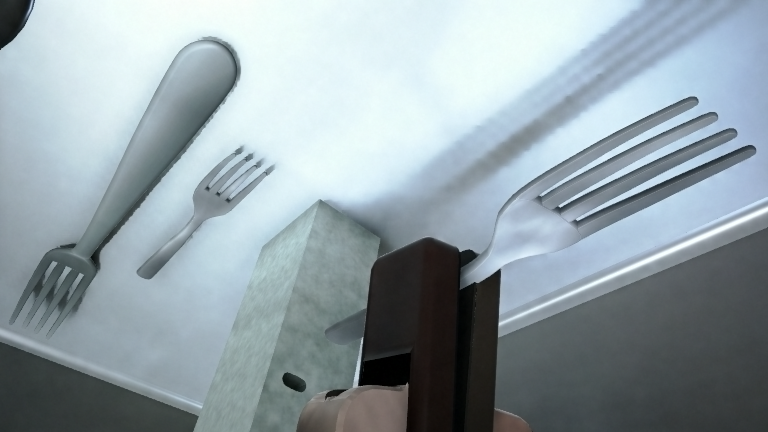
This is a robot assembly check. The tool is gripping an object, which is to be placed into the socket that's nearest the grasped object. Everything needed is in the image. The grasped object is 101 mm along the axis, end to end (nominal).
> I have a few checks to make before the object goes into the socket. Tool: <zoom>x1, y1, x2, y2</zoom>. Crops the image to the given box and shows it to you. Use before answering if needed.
<zoom>240, 272, 400, 432</zoom>
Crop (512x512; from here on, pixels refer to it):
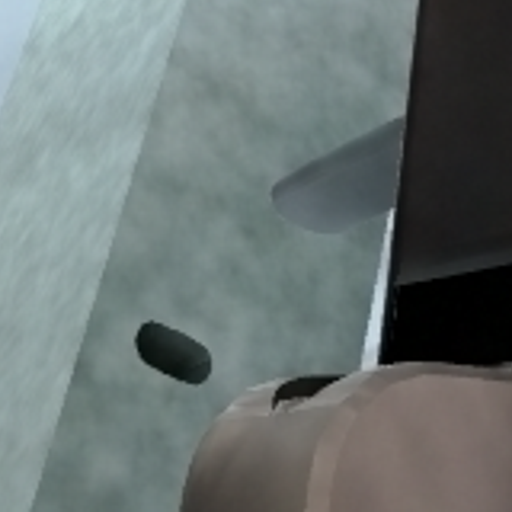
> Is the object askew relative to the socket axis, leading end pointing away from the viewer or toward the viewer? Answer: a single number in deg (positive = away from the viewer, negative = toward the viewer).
10
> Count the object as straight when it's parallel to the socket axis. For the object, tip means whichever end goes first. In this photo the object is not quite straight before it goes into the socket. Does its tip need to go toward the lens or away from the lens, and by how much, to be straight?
Toward the lens, 10°
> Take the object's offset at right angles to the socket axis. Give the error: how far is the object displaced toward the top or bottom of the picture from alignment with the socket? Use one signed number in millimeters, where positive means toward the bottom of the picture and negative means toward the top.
-5.6 mm
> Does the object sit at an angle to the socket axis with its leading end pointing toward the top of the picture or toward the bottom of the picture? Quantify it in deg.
Up, 1°
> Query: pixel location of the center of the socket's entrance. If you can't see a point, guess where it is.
[174, 353]
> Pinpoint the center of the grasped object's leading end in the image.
[297, 212]
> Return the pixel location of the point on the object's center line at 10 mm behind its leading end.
[359, 181]
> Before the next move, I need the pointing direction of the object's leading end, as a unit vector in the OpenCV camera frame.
[-0.53, 0.40, 0.74]
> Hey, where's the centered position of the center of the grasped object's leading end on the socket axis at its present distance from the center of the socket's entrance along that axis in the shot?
[327, 278]
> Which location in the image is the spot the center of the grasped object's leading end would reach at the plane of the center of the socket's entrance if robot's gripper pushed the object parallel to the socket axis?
[148, 294]
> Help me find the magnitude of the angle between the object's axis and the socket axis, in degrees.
10°
